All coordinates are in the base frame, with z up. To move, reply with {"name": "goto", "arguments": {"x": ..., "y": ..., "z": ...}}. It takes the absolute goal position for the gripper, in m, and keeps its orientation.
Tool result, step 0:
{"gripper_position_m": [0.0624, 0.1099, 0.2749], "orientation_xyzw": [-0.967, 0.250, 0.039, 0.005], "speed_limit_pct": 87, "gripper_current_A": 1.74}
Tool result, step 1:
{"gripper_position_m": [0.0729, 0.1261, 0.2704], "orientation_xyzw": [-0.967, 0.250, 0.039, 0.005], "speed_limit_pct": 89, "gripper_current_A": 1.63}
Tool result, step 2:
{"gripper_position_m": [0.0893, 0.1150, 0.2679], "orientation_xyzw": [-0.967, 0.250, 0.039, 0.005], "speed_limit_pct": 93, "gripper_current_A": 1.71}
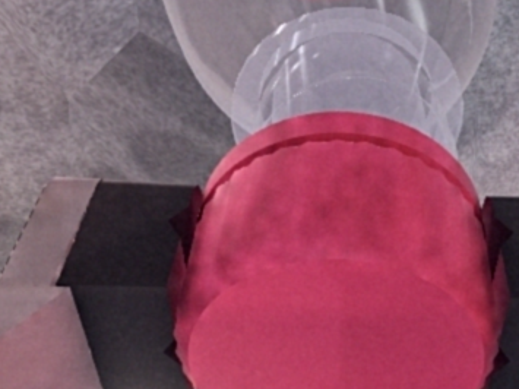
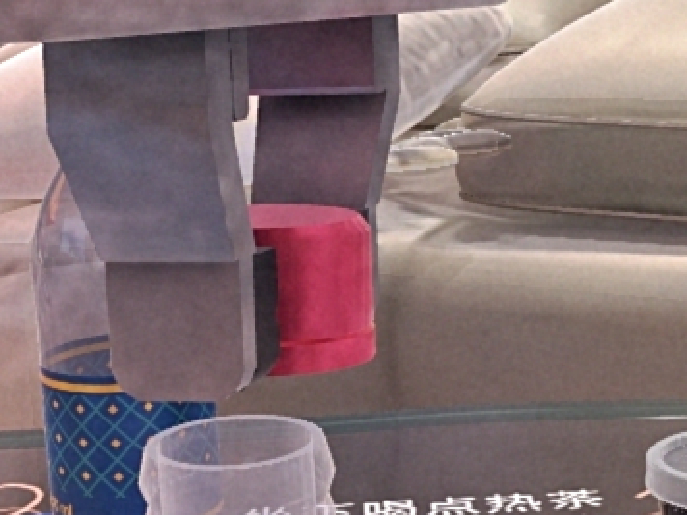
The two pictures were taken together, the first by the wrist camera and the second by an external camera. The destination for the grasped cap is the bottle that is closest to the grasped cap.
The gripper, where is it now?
[0.0893, 0.1150, 0.2679]
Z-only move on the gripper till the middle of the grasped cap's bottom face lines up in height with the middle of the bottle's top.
{"name": "goto", "arguments": {"x": 0.0893, "y": 0.1150, "z": 0.2561}}
